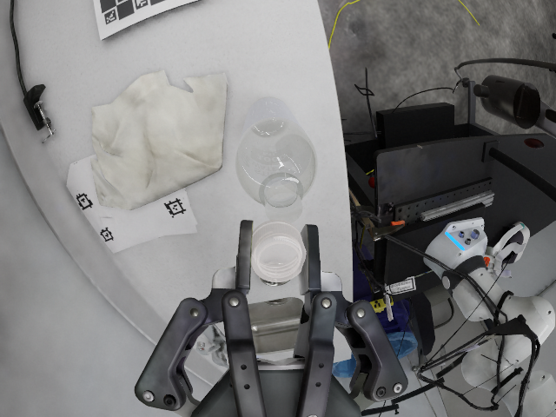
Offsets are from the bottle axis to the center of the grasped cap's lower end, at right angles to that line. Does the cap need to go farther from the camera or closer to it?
Closer to the camera, by 13 mm.
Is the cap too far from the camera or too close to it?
Too far from the camera, by 13 mm.
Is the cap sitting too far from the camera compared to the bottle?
Yes
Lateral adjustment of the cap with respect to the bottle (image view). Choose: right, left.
Right
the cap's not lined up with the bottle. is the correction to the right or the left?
to the right
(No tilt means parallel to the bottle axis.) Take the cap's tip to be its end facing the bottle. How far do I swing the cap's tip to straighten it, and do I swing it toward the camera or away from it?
10.2°, toward the camera
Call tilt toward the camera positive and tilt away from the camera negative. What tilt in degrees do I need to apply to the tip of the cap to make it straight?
+10.2°
